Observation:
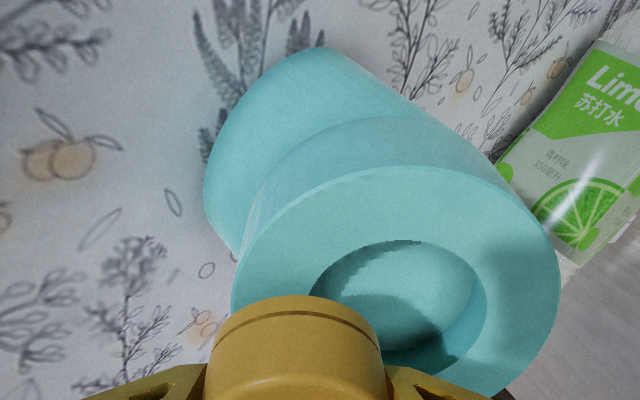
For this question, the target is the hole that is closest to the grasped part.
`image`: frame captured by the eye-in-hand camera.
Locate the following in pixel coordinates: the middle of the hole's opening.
(395, 317)

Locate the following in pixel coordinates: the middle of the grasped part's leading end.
(296, 354)

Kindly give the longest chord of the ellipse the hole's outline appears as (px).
184

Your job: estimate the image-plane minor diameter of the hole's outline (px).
141

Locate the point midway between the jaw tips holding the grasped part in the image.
(297, 386)

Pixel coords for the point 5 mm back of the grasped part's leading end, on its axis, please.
(295, 378)

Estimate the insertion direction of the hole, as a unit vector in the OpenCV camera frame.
[-0.02, -0.46, 0.89]

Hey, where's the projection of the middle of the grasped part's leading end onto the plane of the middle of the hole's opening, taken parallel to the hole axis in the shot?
(297, 318)

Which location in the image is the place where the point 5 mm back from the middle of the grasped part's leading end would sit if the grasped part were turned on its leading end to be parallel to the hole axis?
(295, 376)

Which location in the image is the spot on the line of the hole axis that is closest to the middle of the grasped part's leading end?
(403, 353)

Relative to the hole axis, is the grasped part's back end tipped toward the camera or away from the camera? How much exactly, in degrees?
6 degrees away

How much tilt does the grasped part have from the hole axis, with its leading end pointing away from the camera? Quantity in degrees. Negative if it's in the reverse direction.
-6

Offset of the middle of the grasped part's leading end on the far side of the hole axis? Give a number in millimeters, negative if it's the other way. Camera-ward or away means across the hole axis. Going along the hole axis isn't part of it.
-1.9

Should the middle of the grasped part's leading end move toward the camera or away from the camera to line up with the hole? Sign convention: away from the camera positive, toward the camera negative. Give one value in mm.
1.9

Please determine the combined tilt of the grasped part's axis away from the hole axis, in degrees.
6
